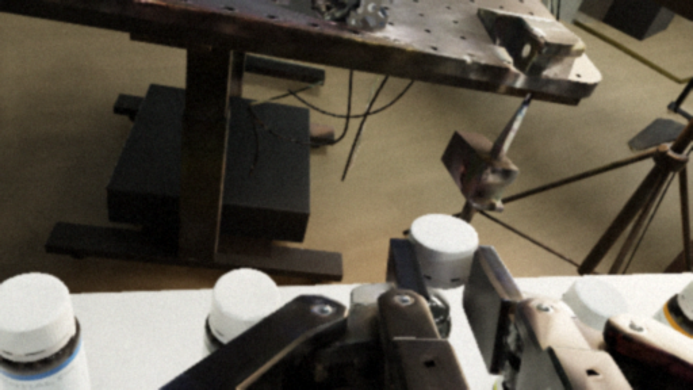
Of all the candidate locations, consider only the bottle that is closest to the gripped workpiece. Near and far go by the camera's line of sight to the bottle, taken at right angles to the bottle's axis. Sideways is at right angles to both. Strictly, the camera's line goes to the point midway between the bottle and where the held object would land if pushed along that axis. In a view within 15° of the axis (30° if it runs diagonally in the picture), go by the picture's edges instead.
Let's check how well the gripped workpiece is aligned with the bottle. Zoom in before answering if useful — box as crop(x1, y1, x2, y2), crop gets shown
crop(340, 200, 520, 380)
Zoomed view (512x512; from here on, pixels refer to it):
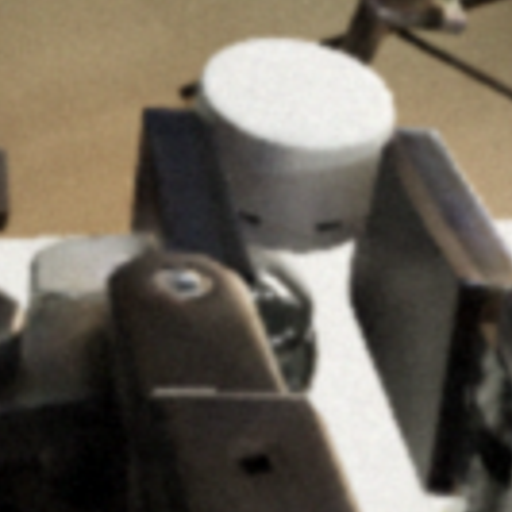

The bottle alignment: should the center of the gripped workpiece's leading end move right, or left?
right

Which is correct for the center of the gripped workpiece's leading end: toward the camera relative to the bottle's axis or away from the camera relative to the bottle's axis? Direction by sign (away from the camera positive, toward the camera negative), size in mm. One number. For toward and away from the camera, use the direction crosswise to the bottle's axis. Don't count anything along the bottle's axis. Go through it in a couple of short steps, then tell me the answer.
Leading end at (277, 191), bottle at (252, 291)
Gap along the axis ≈ 24.2 mm
Pushed straight on, it lands at (212, 321)
Its miss has a component of 45.4 px toward the camera
Scale that way ≈ 6.07 px/mm
Offset = 45.4 / 6.07 = 7.5 mm
=> -7.5

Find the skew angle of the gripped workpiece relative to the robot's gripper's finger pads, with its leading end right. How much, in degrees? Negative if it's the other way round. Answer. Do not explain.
-1

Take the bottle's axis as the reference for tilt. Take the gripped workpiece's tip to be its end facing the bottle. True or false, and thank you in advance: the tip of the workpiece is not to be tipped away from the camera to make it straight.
False

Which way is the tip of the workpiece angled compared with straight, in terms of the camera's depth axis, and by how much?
Toward the camera, 5°

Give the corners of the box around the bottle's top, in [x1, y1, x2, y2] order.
[191, 239, 314, 346]

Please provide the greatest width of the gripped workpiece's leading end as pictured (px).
195

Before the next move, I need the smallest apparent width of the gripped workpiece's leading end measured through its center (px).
116

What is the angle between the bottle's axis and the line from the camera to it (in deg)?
43

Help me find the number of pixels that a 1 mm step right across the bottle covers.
8.2

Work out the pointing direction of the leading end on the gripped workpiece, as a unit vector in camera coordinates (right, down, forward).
[-0.07, 0.85, 0.52]

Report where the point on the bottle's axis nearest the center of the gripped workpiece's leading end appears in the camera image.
(318, 162)

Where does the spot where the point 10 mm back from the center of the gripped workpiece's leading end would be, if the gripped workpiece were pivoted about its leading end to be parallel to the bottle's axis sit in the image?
(307, 130)
